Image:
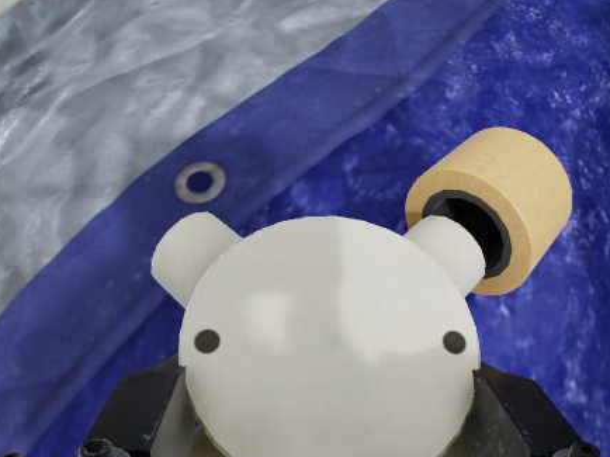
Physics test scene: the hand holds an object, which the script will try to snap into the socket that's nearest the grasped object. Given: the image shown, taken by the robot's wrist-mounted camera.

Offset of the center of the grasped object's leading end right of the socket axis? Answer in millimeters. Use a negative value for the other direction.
-0.1
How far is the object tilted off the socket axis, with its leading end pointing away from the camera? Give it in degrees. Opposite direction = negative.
-7
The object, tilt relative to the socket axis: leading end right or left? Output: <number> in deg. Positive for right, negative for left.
1
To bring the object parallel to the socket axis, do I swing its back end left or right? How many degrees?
right, 1°
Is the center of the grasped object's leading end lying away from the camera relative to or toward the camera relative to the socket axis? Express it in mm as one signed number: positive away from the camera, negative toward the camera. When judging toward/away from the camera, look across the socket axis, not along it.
1.6
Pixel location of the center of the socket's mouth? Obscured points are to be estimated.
(465, 235)
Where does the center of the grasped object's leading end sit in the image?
(451, 249)
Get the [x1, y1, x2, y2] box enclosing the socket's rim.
[429, 198, 502, 271]
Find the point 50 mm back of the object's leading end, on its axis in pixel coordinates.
(337, 362)
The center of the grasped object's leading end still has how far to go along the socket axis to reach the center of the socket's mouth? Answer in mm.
7.0 mm
